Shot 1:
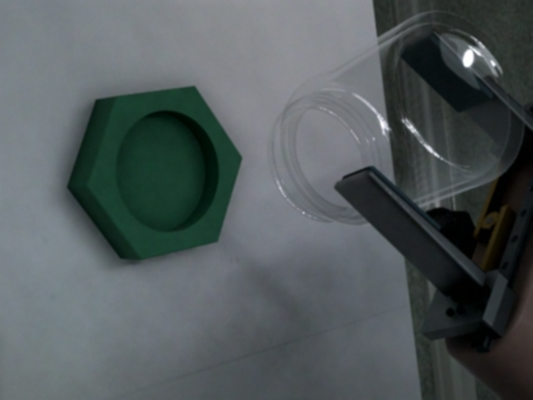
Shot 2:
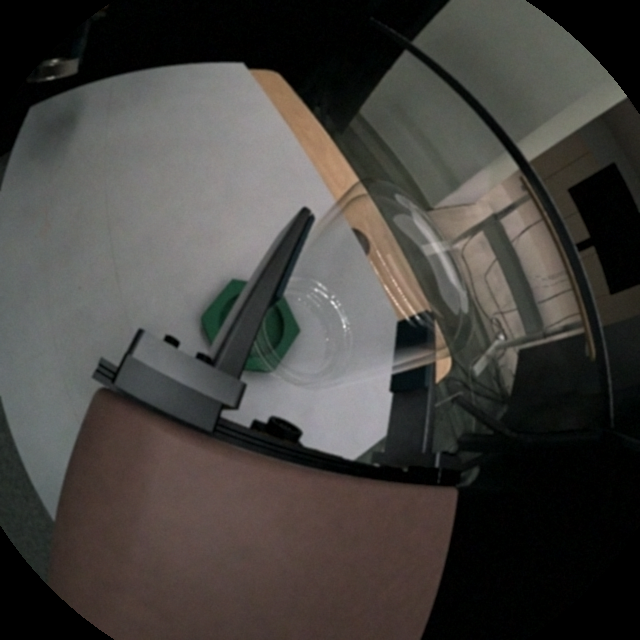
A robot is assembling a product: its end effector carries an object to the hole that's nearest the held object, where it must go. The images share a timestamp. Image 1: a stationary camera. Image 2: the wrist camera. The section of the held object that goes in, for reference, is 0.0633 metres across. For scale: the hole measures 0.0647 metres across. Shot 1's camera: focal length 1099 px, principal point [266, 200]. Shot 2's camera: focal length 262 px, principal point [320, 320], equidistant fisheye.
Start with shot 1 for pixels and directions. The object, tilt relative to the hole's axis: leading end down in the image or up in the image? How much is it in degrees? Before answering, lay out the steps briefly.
Leading end at [318, 162]
50 mm back along its center line: [382, 131]
If it were straight, that would be at [390, 158]
The difference has a component of 27.4 px up in the image
At about 2.23 px/mm, that's 27.4 / 2.23 = 12.3 mm
Its back end leans asin(12.3 / 50) = 14° that way, so its leading end points down in the image
Answer: 14° down

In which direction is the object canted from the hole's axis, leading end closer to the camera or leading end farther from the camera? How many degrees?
3° farther

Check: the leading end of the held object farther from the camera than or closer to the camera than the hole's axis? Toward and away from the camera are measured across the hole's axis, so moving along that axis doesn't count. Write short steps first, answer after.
Shot 1: leading end at [318, 162], hole at [169, 171]
Shot 2: leading end at [290, 337], hole at [252, 324]
Let g be the gap along the axis, d the offset away from shot 1's camera, and s the offset downward in shot 1
s ≈ -0.4 mm
In shot 1 it looks 72.4 mm out along the axis: 0.54 g + 0.84 d = 72.4
In shot 2 it looks 7.0 mm out along the axis: 0.29 g - 0.59 d - 0.75 s = 7.0
Solving: g = 86.0 mm, d = 30.9 mm
Answer: farther
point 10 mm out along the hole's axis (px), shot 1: [179, 170]
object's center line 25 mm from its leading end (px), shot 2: [313, 324]
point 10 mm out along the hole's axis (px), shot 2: [254, 321]
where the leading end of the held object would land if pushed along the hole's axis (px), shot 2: [263, 354]
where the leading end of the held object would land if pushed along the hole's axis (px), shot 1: [216, 168]

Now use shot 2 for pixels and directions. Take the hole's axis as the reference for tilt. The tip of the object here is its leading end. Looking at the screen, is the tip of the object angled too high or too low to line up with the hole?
Too low

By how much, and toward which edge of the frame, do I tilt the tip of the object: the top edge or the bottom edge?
8° toward the top edge

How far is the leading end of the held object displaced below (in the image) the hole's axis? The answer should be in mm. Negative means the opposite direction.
+28.7
